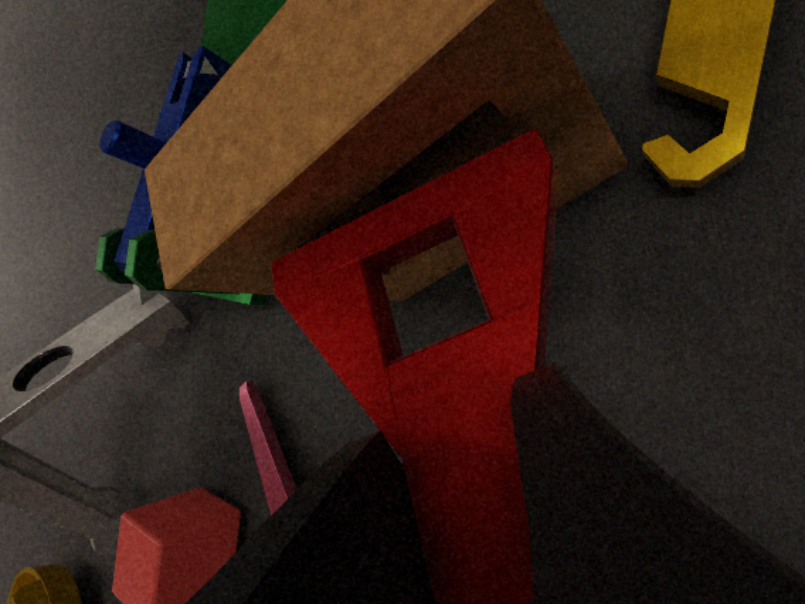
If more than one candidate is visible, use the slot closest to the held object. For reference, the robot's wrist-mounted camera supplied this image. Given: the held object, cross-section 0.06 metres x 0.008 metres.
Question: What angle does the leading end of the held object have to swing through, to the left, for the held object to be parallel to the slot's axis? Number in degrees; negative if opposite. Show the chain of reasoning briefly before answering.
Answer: Leading end at (402, 208)
50 mm back along its center line: (480, 462)
If it were straight, that would be at (497, 454)
The difference has a component of 17.7 px to the left
At about 6.2 px/mm, that's 17.7 / 6.2 = 2.9 mm
Its tail end leans asin(2.9 / 50) = 3° that way, so its leading end points to the right
Answer: 3
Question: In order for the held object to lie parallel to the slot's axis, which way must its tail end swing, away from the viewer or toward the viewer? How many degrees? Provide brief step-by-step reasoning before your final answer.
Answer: If it were straight, the held object would be seen about 62° from end-on
It's seen about 53° from end-on
Its tail end leans 62 - 53 = 9° toward the viewer, so its leading end points away from the viewer
Answer: 9° away
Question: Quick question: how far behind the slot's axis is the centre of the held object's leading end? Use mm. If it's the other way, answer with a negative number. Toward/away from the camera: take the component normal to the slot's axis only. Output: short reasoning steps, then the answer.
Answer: Leading end at (402, 208), slot at (384, 196)
Gap along the axis ≈ 6.7 mm
Pushed straight in, it lands at (392, 181)
Its miss has a component of 11.9 px toward the viewer
Scale that way ≈ 2.5 px/mm
Offset = 11.9 / 2.5 = 4.8 mm
Answer: -4.8
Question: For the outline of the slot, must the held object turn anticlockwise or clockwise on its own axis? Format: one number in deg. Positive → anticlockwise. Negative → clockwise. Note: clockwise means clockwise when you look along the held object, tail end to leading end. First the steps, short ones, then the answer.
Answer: Across its leading end, its midline runs from (282, 268) to (539, 139)
Matched to the slot, that would run from (309, 278) to (526, 114)
So it's rolled about 15° clockwise
Answer: 15
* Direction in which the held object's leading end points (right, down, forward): [-0.29, -0.85, 0.43]
